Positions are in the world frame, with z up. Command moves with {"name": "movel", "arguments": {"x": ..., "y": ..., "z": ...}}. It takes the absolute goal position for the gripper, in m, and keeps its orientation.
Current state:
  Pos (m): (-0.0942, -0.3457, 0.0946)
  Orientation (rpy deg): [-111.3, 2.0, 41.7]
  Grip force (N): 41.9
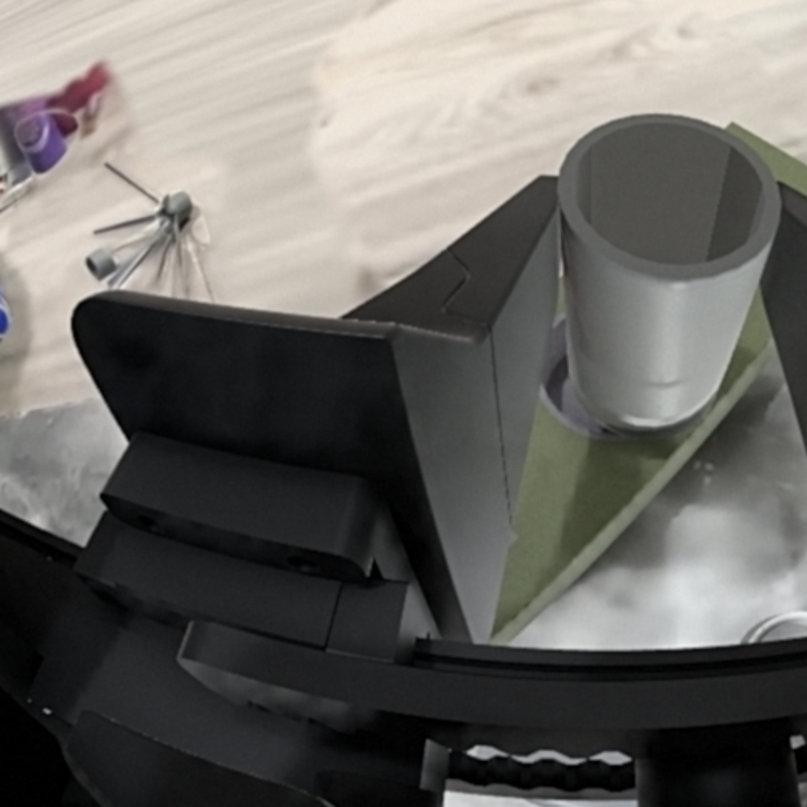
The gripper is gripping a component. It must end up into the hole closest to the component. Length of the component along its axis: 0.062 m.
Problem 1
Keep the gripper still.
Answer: {"name": "movel", "arguments": {"x": -0.0942, "y": -0.3457, "z": 0.0946}}
